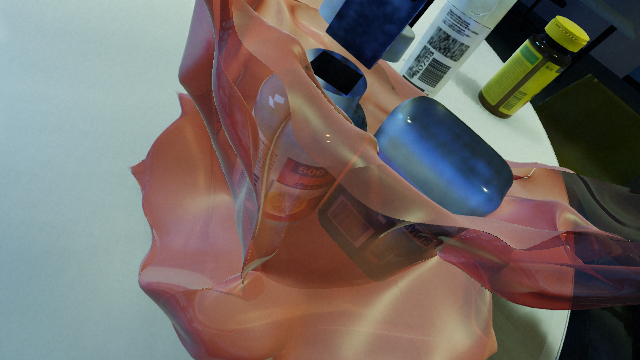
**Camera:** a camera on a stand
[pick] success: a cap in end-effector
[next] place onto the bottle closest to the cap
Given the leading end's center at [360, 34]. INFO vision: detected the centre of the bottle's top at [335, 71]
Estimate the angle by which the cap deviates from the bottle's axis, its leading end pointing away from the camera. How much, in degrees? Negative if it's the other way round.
-12
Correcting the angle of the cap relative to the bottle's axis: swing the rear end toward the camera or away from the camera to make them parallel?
toward
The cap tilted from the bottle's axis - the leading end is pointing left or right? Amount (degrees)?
left, 3°
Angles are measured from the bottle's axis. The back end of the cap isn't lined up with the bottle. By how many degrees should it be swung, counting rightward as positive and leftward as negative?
-3°
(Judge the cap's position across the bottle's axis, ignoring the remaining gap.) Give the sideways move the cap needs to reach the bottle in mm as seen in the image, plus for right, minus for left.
-2.2 mm
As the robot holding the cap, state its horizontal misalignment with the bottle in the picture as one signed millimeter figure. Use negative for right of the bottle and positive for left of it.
-2.2 mm
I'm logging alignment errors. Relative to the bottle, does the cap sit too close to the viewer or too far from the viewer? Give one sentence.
It sits too far from the viewer.
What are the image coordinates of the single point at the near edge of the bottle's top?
[325, 90]
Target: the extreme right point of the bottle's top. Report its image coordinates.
[367, 89]
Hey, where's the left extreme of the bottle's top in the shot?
[302, 53]
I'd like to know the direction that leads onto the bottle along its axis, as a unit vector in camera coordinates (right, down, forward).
[-0.37, 0.57, 0.73]
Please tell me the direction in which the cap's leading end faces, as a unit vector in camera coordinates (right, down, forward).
[-0.47, 0.67, 0.58]
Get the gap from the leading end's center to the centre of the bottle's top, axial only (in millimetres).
15.0 mm
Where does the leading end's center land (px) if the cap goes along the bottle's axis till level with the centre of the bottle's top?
[345, 63]
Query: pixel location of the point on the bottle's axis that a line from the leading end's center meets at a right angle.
[350, 41]
